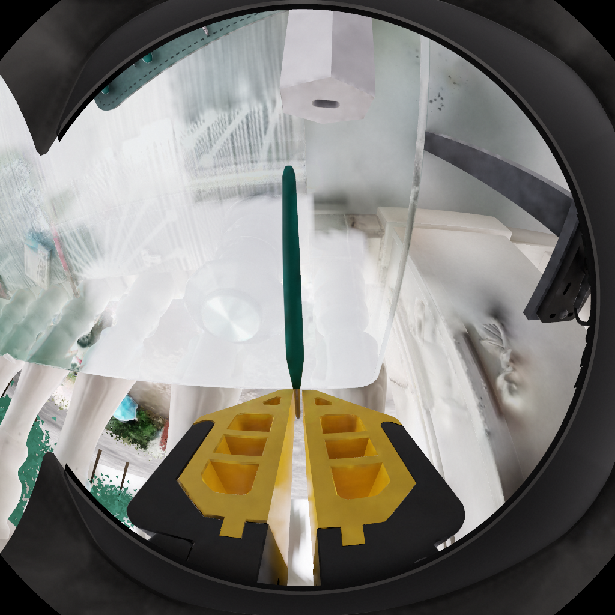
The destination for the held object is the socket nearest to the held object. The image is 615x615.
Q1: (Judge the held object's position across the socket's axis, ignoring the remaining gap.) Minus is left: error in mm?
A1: -9.2 mm

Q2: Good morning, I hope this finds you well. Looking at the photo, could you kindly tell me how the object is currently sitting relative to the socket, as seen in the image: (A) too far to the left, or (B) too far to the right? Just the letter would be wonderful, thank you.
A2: A

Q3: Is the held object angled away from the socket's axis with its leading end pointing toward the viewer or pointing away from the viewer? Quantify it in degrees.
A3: toward, 6.5°

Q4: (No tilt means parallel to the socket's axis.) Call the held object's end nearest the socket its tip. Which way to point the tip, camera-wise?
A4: Away from the camera.

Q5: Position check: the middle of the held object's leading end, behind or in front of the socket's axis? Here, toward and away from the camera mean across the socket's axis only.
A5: behind

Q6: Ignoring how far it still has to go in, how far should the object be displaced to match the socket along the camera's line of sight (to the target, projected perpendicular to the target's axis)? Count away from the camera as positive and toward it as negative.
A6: -4.7 mm

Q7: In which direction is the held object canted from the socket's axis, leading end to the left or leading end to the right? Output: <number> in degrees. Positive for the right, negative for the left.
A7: -4.5

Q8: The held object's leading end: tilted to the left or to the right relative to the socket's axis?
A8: left

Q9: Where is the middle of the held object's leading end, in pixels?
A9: [288, 165]

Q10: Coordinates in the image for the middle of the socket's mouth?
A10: [325, 103]

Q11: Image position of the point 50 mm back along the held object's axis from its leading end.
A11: [294, 332]

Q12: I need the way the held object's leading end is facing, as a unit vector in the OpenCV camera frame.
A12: [-0.03, -0.94, -0.33]

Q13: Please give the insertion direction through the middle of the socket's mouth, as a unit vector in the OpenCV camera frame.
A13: [0.05, -0.97, -0.22]

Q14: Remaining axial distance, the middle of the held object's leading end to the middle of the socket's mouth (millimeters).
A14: 18.5 mm

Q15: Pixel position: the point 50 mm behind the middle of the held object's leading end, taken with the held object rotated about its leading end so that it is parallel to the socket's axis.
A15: [281, 339]

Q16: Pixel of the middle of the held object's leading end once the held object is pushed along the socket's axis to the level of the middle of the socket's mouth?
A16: [292, 109]
